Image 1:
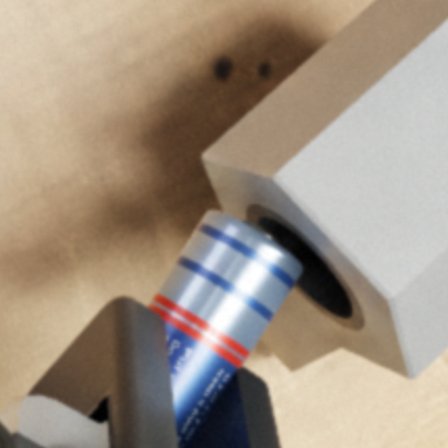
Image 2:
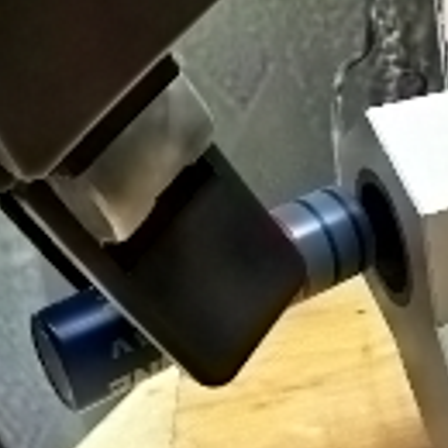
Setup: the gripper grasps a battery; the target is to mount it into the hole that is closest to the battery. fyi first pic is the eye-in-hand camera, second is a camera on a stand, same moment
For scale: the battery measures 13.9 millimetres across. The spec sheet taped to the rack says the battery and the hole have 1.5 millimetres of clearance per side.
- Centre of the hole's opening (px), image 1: (304, 268)
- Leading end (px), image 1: (262, 229)
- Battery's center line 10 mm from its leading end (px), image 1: (218, 298)
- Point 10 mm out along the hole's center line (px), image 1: (245, 321)
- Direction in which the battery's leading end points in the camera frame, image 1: [0.53, -0.84, -0.05]
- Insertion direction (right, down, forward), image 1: [0.74, -0.67, 0.07]
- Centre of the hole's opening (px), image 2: (382, 238)
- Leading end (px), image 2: (354, 225)
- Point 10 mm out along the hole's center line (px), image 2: (317, 257)
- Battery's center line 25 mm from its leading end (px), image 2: (214, 289)
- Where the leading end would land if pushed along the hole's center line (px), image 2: (363, 222)
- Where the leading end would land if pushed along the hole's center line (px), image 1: (271, 221)

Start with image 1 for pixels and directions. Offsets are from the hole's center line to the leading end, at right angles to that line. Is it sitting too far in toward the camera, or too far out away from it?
Too far in toward the camera

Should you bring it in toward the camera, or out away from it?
Out away from it

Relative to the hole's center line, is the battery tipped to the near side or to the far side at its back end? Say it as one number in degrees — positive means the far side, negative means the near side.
+8

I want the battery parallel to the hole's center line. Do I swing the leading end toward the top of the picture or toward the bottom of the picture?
Down

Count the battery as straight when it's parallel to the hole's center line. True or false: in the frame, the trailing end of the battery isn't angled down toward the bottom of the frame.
False
